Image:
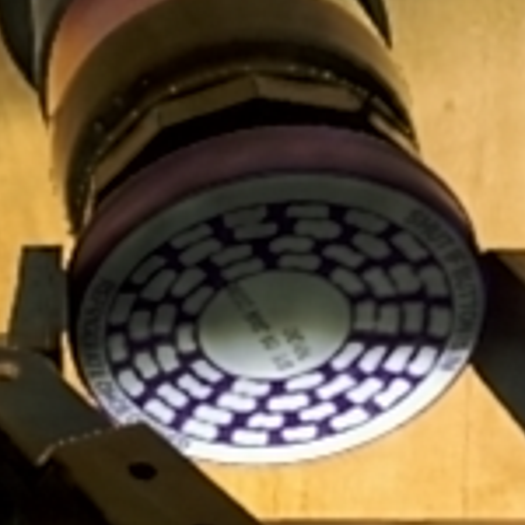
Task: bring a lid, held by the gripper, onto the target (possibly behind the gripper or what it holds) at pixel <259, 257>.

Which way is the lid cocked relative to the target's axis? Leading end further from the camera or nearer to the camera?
nearer
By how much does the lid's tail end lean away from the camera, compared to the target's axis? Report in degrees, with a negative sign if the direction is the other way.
+5
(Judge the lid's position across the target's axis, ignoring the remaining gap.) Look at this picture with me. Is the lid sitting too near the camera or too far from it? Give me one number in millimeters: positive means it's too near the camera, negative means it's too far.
-3.3 mm
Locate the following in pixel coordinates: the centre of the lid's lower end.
(266, 295)
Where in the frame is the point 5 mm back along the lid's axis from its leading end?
(271, 316)
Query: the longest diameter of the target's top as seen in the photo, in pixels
367 px
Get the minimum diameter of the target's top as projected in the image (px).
289 px
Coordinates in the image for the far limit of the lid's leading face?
(303, 424)
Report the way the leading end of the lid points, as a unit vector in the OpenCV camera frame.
[0.01, -0.57, 0.82]
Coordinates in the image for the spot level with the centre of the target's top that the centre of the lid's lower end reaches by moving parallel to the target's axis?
(260, 273)
